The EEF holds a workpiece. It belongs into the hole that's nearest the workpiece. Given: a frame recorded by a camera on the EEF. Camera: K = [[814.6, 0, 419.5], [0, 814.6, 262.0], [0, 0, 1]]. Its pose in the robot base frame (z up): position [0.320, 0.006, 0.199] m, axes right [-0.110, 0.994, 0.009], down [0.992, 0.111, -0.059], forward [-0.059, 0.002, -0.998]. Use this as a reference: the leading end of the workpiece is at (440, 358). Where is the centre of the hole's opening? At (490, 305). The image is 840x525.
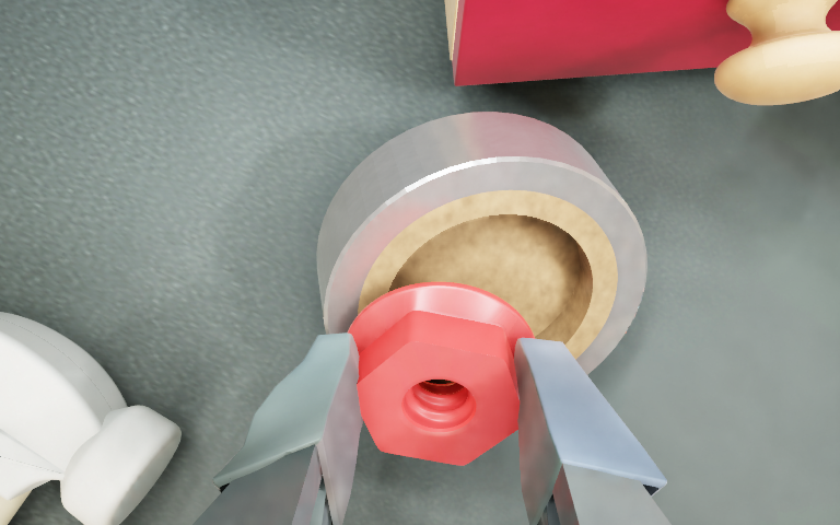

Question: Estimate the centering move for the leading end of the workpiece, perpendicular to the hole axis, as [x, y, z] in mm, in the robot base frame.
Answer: [-6.7, 10.0, 2.1]
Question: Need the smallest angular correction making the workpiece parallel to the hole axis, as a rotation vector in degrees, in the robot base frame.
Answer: [-10, -1, 8]
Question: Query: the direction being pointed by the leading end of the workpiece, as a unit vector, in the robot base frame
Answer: [-0.63, -0.02, -0.78]
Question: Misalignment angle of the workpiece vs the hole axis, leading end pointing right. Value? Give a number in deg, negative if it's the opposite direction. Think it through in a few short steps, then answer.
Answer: Leading end at (440, 358)
10 mm back along its center line: (439, 396)
If it were straight, that would be at (451, 396)
The difference has a component of 11.8 px left
At about 5.71 px/mm, that's 11.8 / 5.71 = 2.1 mm
Its tail end leans asin(2.1 / 10) = 12° that way, so its leading end points right
Answer: 12
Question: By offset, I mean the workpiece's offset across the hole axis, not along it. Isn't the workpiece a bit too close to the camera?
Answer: No
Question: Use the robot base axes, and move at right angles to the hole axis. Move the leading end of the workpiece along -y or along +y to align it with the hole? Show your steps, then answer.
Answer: Move right ≈ 12.0 mm, along [-0.43, 0.90, 0.05]
Move to the far side ≈ -2.3 mm, along [0.68, 0.36, -0.64]
y: 12.0 × 0.9 + -2.3 × 0.36 = 10.0 mm
Answer: +y
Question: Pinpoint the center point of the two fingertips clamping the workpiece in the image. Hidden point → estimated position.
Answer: (440, 351)
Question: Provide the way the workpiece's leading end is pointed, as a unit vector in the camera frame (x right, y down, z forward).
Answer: [0.04, -0.58, 0.81]
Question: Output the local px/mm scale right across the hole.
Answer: 5.3
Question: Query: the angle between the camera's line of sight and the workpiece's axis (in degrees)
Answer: 42°
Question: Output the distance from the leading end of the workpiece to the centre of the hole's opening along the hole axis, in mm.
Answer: 6.6 mm
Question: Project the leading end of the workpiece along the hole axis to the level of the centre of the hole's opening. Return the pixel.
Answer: (433, 335)
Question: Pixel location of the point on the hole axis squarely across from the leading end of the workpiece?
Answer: (499, 328)
